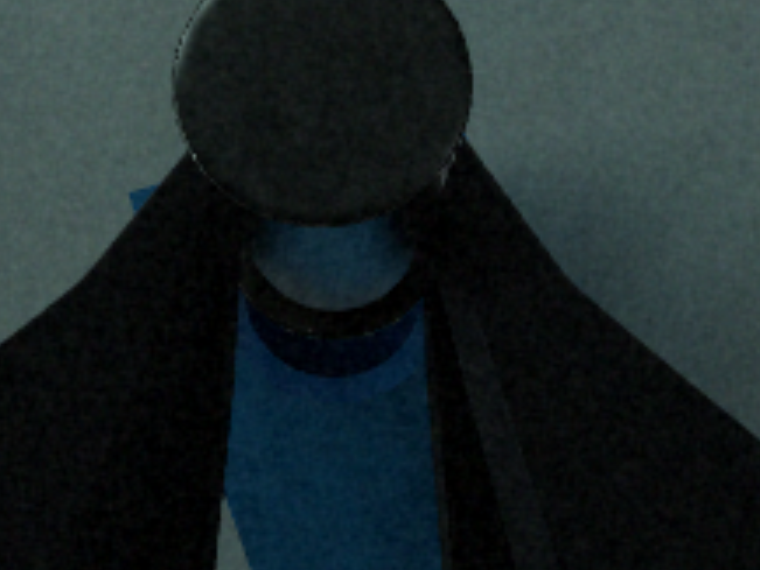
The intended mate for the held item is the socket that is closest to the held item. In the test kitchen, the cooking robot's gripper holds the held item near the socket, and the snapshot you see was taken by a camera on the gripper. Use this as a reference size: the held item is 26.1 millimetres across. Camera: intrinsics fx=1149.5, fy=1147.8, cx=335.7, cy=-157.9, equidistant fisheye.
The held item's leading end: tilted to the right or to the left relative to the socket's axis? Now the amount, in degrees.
1° right
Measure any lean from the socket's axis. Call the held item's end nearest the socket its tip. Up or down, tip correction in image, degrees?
Up 7°
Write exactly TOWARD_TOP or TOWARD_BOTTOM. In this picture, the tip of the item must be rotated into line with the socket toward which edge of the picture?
TOWARD_TOP
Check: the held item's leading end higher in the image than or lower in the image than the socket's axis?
higher
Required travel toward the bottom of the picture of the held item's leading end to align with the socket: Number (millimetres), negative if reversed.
8
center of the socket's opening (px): (334, 298)
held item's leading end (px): (334, 231)
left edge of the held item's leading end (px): (223, 230)
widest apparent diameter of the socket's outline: 218 px
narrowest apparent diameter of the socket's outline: 210 px
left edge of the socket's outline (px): (225, 296)
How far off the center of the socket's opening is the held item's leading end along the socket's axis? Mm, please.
Can't tell exactly when looking along the axis: about 9 to 25 mm. A look from the side would settle it.
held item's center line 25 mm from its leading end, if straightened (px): (336, 224)
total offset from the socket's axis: 8 mm
